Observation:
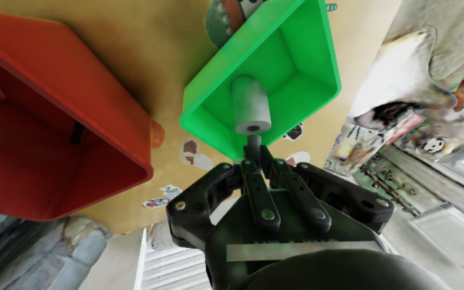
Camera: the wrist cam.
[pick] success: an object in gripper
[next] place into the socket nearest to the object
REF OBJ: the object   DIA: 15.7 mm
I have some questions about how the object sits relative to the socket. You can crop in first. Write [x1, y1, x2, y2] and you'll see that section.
[190, 90, 290, 190]
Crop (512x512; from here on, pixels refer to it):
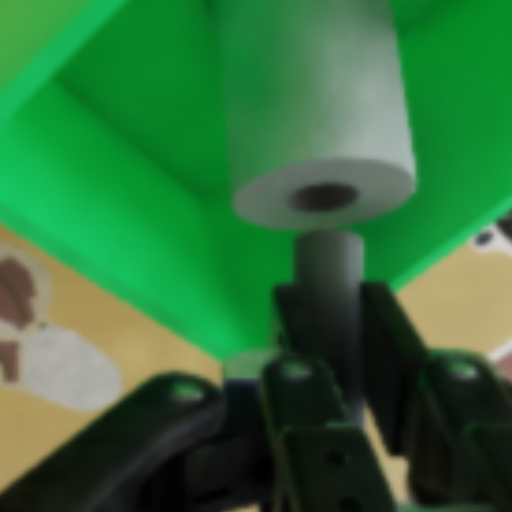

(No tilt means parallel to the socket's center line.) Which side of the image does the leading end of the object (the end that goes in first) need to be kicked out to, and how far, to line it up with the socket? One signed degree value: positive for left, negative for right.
5°

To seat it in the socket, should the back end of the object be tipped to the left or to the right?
right

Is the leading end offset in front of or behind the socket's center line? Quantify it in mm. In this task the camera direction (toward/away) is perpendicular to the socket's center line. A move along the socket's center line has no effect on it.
2.2 mm behind

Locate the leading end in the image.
(326,235)

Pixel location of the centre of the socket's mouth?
(322,198)

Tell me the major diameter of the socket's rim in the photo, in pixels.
74

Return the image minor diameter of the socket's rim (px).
28

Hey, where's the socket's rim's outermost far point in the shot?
(323,211)

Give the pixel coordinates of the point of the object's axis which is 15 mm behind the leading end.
(327,299)

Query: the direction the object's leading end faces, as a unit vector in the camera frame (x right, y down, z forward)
[0.01, -0.98, 0.18]

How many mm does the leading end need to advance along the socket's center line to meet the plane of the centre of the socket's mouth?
8.3 mm

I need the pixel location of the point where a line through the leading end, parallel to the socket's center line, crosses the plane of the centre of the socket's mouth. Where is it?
(323,202)

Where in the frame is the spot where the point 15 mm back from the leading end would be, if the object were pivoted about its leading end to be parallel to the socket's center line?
(333,298)

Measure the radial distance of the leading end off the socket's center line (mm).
2.2
